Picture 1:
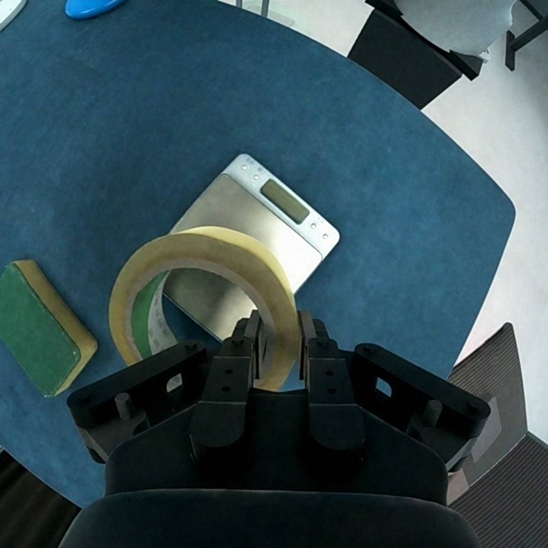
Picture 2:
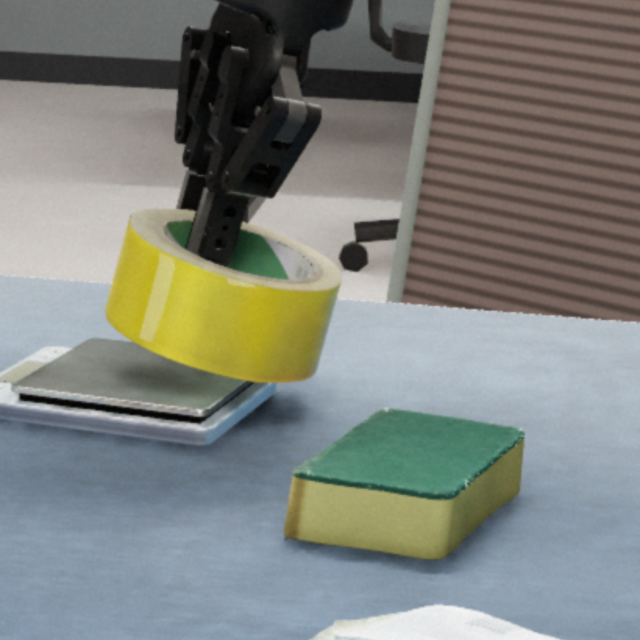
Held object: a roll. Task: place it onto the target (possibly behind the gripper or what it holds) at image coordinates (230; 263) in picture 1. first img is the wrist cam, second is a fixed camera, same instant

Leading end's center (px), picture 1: [213, 307]
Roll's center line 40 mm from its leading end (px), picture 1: [197, 333]
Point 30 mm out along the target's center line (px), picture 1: [228, 262]
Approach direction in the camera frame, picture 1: [-0.11, -0.02, 0.99]
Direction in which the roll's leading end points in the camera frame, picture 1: [0.02, -0.23, 0.97]
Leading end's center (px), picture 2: [211, 338]
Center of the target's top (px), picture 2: [145, 371]
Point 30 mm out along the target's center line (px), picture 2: [146, 310]
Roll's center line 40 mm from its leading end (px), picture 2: [234, 260]
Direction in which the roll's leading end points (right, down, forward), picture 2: [-0.27, 0.93, 0.26]
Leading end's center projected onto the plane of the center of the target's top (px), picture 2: [210, 373]
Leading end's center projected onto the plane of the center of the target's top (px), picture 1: [216, 304]
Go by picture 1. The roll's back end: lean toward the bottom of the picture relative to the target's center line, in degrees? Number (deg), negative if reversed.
12
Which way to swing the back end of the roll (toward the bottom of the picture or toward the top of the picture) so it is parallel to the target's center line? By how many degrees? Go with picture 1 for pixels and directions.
Up, 12 degrees
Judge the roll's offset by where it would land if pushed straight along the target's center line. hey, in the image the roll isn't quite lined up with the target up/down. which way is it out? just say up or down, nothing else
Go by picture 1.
down
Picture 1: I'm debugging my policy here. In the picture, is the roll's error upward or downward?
Downward
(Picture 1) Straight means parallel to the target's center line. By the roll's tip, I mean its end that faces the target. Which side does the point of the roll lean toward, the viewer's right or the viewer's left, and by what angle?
The viewer's right, 7°
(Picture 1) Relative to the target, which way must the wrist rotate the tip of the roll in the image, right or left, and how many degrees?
Left, 7 degrees
